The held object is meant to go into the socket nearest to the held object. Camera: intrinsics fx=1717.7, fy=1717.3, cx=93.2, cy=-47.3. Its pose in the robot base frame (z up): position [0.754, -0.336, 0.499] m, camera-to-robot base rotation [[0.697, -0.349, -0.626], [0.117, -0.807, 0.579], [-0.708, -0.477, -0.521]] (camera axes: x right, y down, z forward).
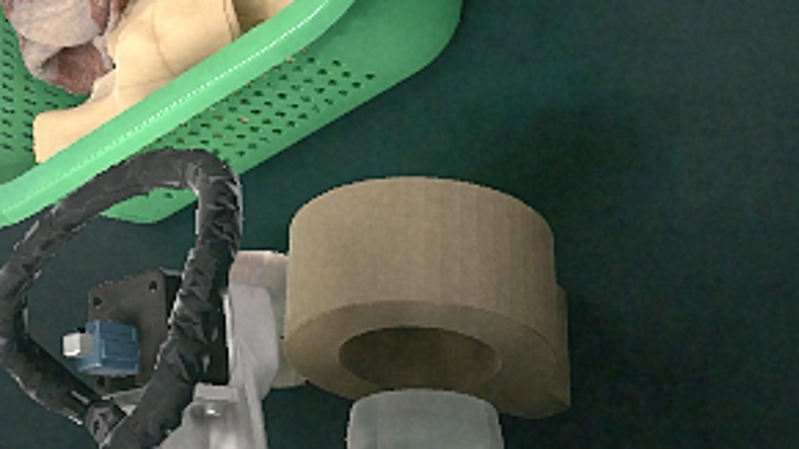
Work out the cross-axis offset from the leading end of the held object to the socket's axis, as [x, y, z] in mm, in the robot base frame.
[-3.2, 0.0, -1.6]
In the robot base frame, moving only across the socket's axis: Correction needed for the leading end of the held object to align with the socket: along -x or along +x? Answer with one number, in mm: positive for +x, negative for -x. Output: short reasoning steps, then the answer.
Move right ≈ -1.6 mm, along [0.80, 0.00, -0.60]
Move farther from the camera ≈ 3.2 mm, along [-0.60, 0.00, -0.80]
x: -1.6 × 0.8 + 3.2 × -0.6 = -3.2 mm
Answer: -3.2
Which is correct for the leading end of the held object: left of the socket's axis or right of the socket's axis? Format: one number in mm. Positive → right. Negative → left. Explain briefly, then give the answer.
Leading end at (423, 411), socket at (418, 359)
Gap along the axis ≈ 19.1 mm
Pushed straight in, it lands at (423, 356)
Its miss has a component of 5.0 px right
Scale that way ≈ 3.09 px/mm
Offset = 5.0 / 3.09 = 1.6 mm
Answer: 1.6
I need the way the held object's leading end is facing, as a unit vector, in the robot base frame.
[0.02, 1.00, 0.08]
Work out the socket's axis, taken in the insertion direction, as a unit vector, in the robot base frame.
[0.00, 1.00, 0.00]
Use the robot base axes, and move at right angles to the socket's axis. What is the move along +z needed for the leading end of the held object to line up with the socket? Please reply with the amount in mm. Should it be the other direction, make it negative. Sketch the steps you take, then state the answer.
Move right ≈ -1.6 mm, along [0.80, 0.00, -0.60]
Move farther from the camera ≈ 3.2 mm, along [-0.60, 0.00, -0.80]
z: -1.6 × -0.6 + 3.2 × -0.8 = -1.6 mm
Answer: -1.6
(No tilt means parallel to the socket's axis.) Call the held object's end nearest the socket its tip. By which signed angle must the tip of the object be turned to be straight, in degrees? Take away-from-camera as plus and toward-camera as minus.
+4°
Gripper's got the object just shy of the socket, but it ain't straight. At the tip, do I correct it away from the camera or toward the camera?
Away
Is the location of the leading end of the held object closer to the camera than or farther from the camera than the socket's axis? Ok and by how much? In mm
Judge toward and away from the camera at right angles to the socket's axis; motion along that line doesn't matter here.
Unclear from this view: probably between 10.0 mm closer and 0.0 mm. I'd look again from closer, or from another side.
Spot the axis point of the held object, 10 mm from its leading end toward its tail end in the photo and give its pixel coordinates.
(424, 442)
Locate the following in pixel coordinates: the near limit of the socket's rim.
(419, 326)
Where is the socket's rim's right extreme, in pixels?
(501, 364)
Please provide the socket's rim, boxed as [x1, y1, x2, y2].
[338, 326, 501, 391]
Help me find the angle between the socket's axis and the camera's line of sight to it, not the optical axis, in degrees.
67
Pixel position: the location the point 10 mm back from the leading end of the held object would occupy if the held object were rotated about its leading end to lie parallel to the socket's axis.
(423, 441)
